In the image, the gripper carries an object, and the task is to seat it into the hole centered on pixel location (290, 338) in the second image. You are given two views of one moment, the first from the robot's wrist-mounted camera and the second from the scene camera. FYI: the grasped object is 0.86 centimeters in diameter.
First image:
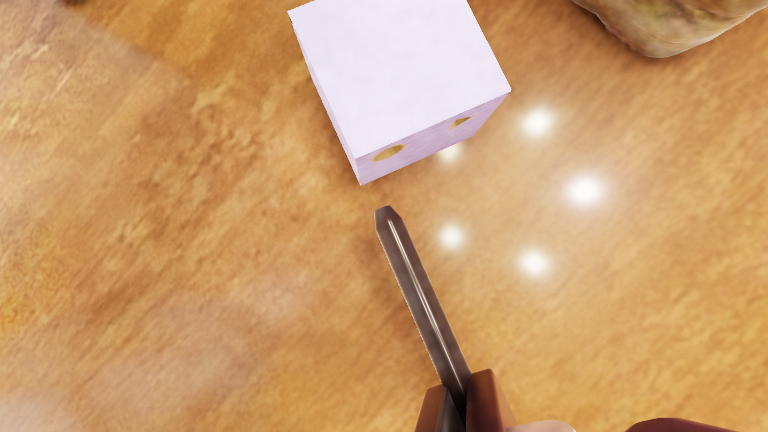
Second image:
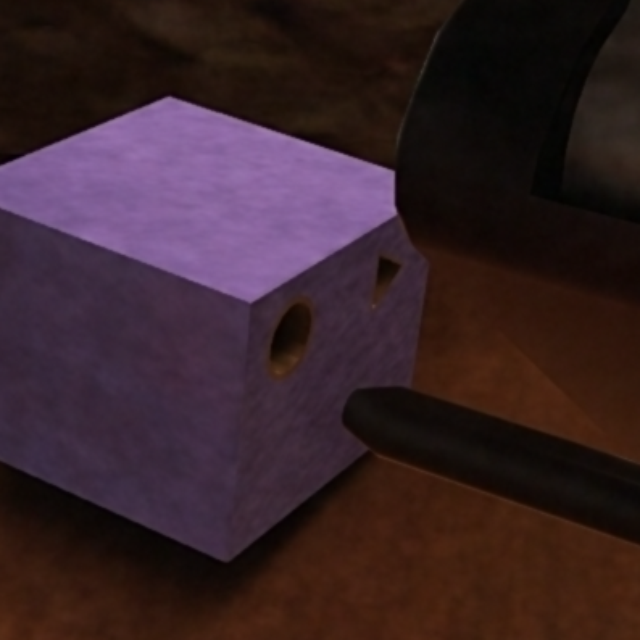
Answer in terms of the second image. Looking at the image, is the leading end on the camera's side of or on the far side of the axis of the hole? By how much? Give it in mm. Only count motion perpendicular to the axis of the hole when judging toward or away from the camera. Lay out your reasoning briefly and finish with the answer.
The second image: leading end at [353, 409], hole at [290, 338]
The first image: leading end at [382, 209], hole at [388, 153]
Let g be the gap along the axis, d the offset away from the second image's camera, and s the offset downward in the second image
s ≈ 5.3 mm
In the second image it looks 10.0 mm out along the axis: 0.9 g + 0.44 d - 0.01 s = 10.0
In the first image it looks -8.7 mm across the axis (right is positive): 0.75 d - 0.66 s = -8.7
Solving: g = 14.6 mm, d = -6.9 mm
=> camera's side, 6.9 mm

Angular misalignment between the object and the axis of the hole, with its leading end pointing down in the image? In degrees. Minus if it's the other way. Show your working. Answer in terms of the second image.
Leading end at [353, 409]
30 mm back along its center line: [581, 485]
If it were straight, that would be at [580, 499]
The difference has a component of 13.4 px up in the image
At about 8.92 px/mm, that's 13.4 / 8.92 = 1.5 mm
Its back end leans asin(1.5 / 30) = 3° that way, so its leading end points down in the image
=> 3

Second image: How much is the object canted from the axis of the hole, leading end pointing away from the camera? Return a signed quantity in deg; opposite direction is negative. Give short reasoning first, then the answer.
If it were straight, the object would be seen about 67° from end-on
It's seen about 64° from end-on
Its back end leans 67 - 64 = 3° towards the camera, so its leading end points away from the camera
=> 3
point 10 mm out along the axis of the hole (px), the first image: [402, 183]
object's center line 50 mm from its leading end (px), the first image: [454, 373]
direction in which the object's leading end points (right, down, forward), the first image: [-0.40, -0.90, 0.16]
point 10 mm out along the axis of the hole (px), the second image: [358, 364]
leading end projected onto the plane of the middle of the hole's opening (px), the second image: [252, 368]
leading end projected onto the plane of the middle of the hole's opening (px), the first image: [362, 165]

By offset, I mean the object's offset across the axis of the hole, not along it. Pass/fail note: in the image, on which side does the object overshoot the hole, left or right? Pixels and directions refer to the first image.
Left

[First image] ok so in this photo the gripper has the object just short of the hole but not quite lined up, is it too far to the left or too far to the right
too far to the left
